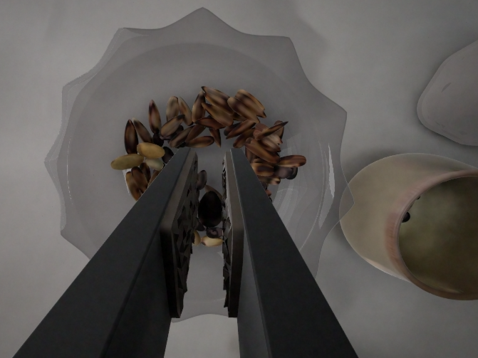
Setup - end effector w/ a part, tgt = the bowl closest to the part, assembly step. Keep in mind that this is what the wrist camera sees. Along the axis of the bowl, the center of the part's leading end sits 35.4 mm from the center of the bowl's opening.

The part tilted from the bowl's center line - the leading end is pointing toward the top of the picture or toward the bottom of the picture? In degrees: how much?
Unclear from this view: somewhere between 4° up and 27° down. I'd look again from closer, or from another side.

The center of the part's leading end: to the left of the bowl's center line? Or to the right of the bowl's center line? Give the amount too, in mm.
20.4 mm right

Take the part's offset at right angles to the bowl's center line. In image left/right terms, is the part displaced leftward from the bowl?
No

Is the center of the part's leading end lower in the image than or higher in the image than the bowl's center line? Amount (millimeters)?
6.4 mm lower

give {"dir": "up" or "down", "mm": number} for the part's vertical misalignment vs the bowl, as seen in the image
{"dir": "down", "mm": 6.4}

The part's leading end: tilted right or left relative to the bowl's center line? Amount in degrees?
Hard to tell from this view: somewhere between 18° left and 13° right. I'd look again from closer, or from another side.
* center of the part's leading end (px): [210, 209]
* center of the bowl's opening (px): [185, 181]
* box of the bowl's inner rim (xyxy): [66, 40, 324, 301]
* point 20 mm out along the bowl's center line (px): [174, 186]
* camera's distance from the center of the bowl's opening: 12.4 cm
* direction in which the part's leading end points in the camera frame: [-0.07, 0.23, 0.97]
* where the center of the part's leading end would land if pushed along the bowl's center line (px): [220, 192]
